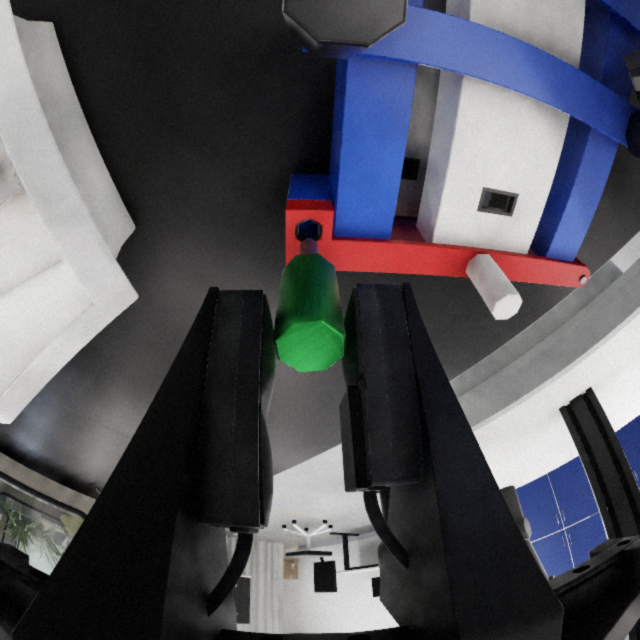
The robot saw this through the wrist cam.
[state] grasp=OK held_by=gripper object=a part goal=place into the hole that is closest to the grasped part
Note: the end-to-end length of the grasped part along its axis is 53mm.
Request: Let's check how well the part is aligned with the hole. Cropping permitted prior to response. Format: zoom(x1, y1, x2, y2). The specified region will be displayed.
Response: zoom(230, 180, 350, 300)
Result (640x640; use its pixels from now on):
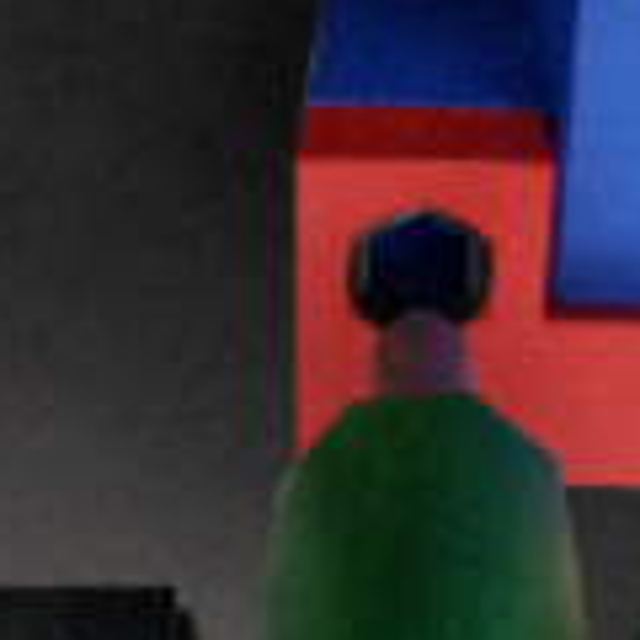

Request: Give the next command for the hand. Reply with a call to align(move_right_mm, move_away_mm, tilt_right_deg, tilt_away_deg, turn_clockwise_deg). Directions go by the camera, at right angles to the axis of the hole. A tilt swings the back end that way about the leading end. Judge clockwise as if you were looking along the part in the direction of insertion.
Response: align(0.0, -2.1, 0, 5, 0)
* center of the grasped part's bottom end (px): (421, 327)
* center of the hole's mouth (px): (420, 275)
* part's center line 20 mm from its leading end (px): (422, 476)
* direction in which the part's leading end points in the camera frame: [-0.03, -0.60, 0.80]
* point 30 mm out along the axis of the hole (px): (422, 550)
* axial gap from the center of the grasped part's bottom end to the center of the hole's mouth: 3.1 mm
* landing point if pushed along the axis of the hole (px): (421, 305)
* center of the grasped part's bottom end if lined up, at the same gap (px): (420, 297)
